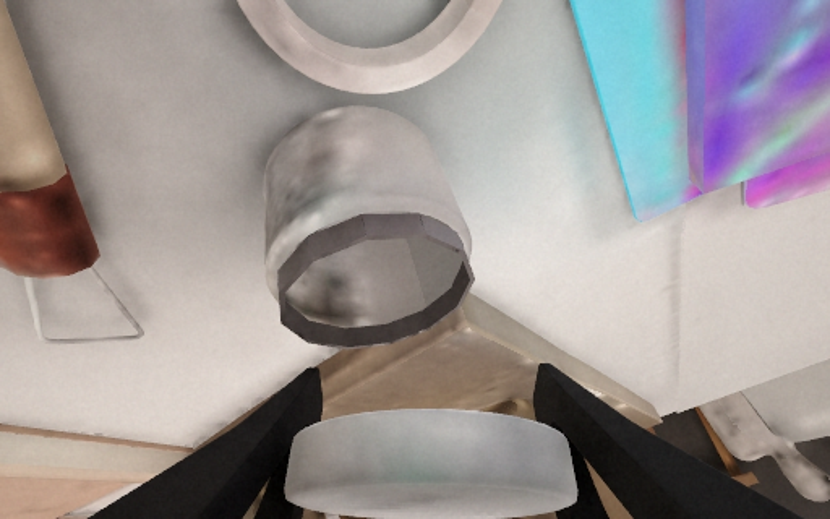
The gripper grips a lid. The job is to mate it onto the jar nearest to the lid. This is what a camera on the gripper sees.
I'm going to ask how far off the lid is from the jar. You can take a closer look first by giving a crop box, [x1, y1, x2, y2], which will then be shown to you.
[180, 99, 600, 519]
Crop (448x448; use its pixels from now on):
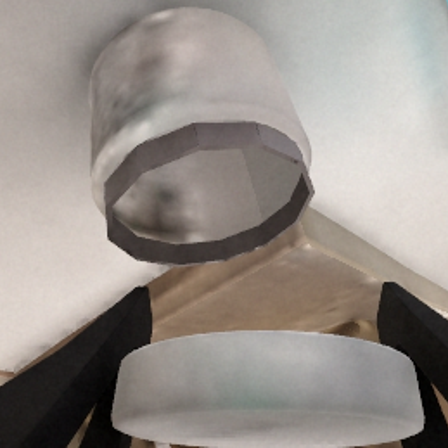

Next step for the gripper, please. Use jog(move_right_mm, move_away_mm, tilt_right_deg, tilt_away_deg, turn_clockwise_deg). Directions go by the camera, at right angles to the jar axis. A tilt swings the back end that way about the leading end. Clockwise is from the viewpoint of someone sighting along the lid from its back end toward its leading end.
jog(-3.4, -5.0, 14, 0, 0)

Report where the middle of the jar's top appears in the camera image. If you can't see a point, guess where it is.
[213, 215]

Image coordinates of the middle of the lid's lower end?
[265, 375]

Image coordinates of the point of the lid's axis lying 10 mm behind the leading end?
[266, 429]

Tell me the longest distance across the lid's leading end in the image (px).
292 px

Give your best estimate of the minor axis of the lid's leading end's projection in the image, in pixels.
72 px

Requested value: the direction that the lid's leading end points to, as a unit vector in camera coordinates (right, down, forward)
[0.01, -0.79, 0.61]

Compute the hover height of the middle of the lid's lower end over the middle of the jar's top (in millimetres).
39 mm

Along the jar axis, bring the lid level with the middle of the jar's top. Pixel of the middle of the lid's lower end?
[228, 222]
